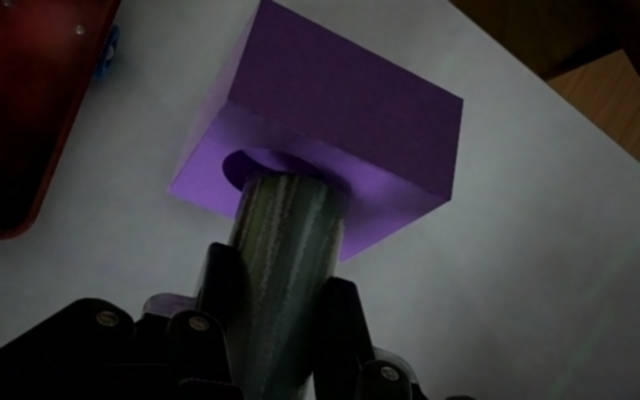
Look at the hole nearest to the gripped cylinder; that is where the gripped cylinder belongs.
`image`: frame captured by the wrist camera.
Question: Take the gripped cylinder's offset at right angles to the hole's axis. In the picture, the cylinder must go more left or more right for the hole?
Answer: More left

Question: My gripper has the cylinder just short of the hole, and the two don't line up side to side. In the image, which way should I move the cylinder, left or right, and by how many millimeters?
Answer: Left, 7 mm

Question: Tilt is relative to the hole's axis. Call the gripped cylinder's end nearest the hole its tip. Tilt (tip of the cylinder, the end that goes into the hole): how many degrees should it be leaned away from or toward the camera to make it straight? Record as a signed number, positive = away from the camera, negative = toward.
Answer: 8.0°

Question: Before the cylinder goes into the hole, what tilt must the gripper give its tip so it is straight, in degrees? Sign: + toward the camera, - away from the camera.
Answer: -8.0°
